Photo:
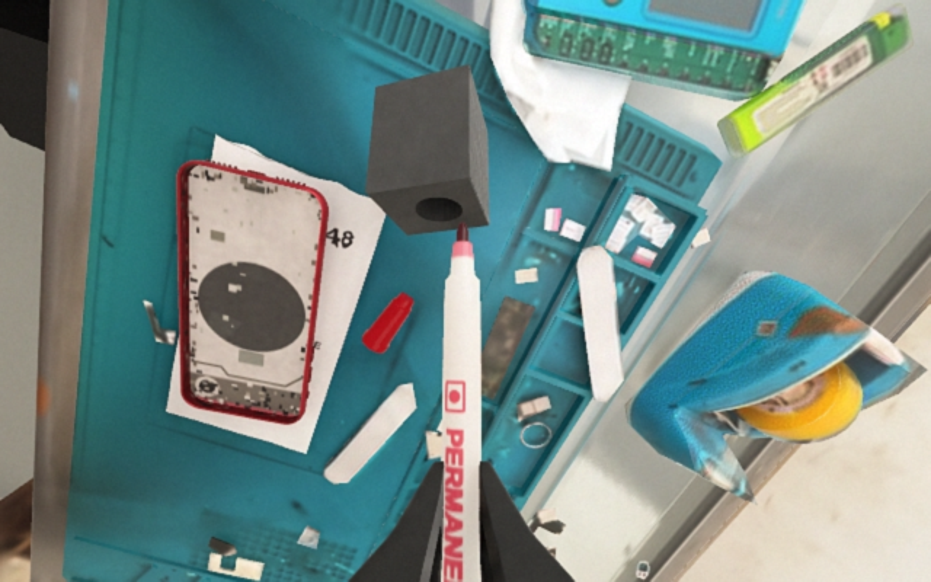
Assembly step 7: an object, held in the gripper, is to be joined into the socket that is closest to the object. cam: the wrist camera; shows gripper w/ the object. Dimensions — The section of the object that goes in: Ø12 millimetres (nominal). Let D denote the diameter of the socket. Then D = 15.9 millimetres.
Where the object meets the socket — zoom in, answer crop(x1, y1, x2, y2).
crop(350, 170, 530, 350)
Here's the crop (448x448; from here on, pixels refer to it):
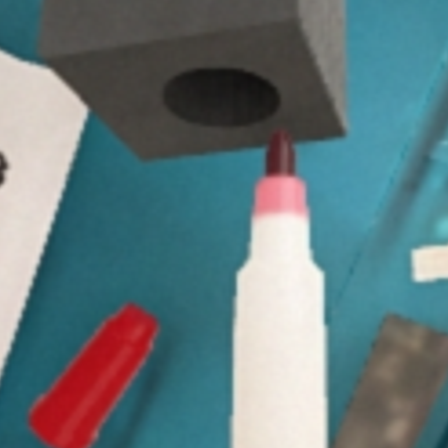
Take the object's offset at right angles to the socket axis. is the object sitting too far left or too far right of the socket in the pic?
too far right
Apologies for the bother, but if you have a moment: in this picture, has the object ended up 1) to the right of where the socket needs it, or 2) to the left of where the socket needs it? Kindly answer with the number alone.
1
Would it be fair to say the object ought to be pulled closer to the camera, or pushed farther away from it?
pulled
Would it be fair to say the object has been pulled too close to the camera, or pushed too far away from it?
pushed
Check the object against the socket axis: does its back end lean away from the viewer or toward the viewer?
away
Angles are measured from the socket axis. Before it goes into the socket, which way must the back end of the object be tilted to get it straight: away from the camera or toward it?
The back end must be tilted 4.0° toward the camera.
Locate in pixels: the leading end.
[281, 128]
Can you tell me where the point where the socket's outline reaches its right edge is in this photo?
[281, 101]
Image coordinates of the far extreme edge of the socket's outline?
[222, 128]
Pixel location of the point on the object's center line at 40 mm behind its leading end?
[279, 409]
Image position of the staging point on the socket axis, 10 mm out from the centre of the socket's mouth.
[219, 167]
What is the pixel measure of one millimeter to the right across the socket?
7.5
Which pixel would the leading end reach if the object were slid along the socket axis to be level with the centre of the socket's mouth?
[281, 123]
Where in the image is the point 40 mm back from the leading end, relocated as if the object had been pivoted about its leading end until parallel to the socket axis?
[279, 407]
